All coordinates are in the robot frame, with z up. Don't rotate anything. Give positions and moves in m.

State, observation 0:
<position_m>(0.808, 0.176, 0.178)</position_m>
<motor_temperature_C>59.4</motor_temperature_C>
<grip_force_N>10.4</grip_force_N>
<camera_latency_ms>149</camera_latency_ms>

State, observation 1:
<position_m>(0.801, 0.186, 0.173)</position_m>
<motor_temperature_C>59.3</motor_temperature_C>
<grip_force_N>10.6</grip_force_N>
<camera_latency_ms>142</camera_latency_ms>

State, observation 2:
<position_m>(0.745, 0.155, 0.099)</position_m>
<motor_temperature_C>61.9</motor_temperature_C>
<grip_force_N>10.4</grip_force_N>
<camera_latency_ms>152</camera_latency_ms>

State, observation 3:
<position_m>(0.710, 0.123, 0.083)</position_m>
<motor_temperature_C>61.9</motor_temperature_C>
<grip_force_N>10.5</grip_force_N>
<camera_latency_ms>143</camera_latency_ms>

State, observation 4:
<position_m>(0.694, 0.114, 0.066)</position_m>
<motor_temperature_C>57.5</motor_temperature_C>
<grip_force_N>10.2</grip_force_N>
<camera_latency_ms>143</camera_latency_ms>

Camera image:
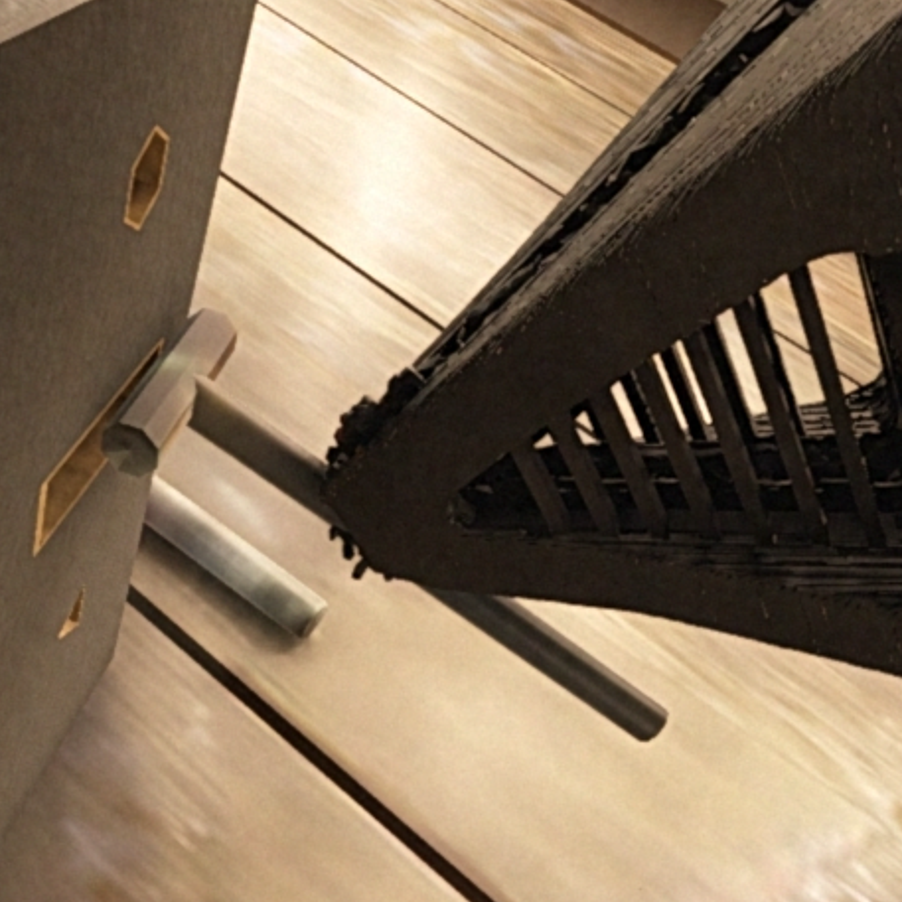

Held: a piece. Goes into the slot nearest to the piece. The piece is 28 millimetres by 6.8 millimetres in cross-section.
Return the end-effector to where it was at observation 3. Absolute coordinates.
(0.710, 0.123, 0.083)
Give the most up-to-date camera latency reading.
143 ms
